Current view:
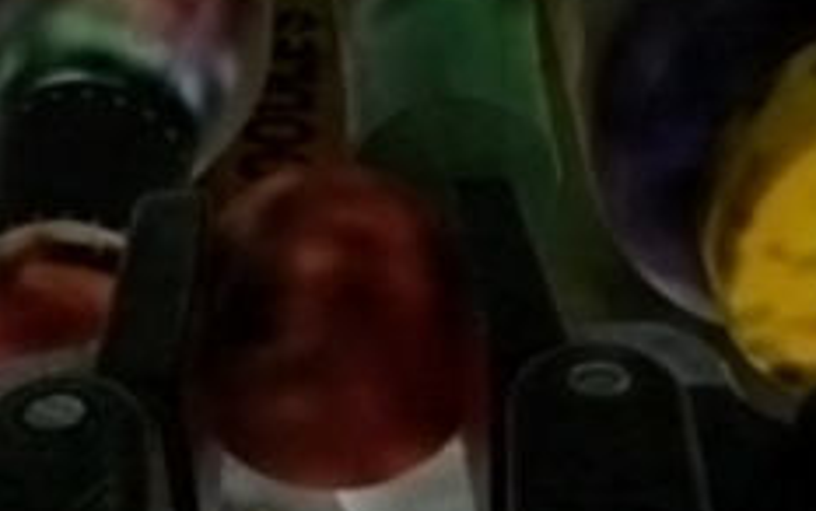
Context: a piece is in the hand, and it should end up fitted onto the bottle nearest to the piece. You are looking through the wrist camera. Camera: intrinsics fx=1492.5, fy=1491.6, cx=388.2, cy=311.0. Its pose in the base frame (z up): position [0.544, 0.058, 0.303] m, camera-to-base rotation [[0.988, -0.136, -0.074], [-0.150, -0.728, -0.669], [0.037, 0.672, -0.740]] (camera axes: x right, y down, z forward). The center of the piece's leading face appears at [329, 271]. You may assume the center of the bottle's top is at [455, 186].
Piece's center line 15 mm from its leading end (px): [332, 370]
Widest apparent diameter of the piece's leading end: 255 px
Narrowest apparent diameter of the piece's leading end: 207 px
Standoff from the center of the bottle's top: 9.7 mm
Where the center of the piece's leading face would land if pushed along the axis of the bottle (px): [328, 209]
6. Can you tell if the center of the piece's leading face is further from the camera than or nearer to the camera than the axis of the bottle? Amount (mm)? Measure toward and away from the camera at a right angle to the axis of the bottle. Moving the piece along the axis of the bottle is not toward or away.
Further, 2.0 mm
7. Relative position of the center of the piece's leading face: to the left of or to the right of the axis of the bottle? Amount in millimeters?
Left, 12.9 mm
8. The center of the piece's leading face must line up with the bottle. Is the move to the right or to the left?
Right
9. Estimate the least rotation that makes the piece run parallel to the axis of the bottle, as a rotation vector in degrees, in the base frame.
[5, -2, 0]
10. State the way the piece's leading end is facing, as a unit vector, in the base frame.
[-0.03, -0.09, -1.00]
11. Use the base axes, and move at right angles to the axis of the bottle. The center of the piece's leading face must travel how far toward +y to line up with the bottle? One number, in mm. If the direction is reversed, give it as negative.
0.7
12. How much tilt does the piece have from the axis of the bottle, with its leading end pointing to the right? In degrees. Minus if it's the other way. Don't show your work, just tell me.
-1.1
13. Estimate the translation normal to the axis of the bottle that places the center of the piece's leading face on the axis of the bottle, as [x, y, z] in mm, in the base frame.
[13.0, 0.7, 0.0]
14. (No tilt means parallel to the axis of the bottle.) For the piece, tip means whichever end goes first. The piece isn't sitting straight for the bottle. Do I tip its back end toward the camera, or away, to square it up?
Away
